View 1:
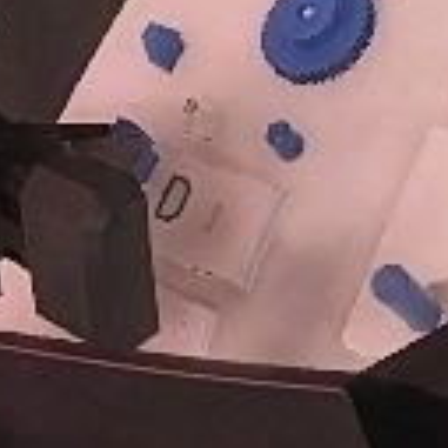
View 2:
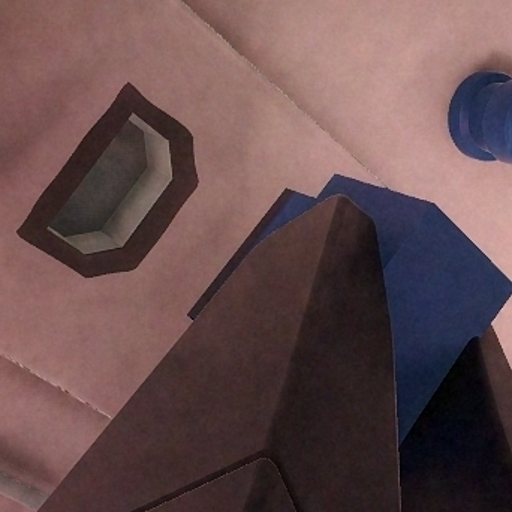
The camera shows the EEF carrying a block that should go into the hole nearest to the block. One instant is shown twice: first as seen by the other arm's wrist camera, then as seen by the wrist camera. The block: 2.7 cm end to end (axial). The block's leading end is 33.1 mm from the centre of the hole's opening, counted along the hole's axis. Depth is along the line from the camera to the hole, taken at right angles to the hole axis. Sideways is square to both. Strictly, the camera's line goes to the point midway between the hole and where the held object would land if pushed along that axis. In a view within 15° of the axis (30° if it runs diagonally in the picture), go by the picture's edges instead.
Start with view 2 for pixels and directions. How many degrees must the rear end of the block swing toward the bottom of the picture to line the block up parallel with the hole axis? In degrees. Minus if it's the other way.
+1

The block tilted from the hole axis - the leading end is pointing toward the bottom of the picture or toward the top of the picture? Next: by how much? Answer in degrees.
down, 1°

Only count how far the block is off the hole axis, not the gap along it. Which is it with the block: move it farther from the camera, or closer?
Move it closer to the camera, 6 mm.

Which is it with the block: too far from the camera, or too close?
Too far from the camera, 6 mm.

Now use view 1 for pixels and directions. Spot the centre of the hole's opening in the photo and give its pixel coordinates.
x=174, y=198

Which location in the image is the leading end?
x=147, y=169

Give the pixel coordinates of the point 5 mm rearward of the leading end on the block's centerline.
x=141, y=163

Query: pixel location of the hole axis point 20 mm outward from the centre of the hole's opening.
x=152, y=180

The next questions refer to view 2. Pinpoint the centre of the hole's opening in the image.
x=120, y=192

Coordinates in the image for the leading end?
x=263, y=273

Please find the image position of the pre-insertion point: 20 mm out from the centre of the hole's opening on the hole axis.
x=172, y=222

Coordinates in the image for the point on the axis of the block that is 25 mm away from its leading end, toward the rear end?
x=390, y=340

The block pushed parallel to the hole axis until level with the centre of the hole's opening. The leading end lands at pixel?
x=159, y=212

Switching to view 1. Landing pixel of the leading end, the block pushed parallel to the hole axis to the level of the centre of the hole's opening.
x=183, y=200
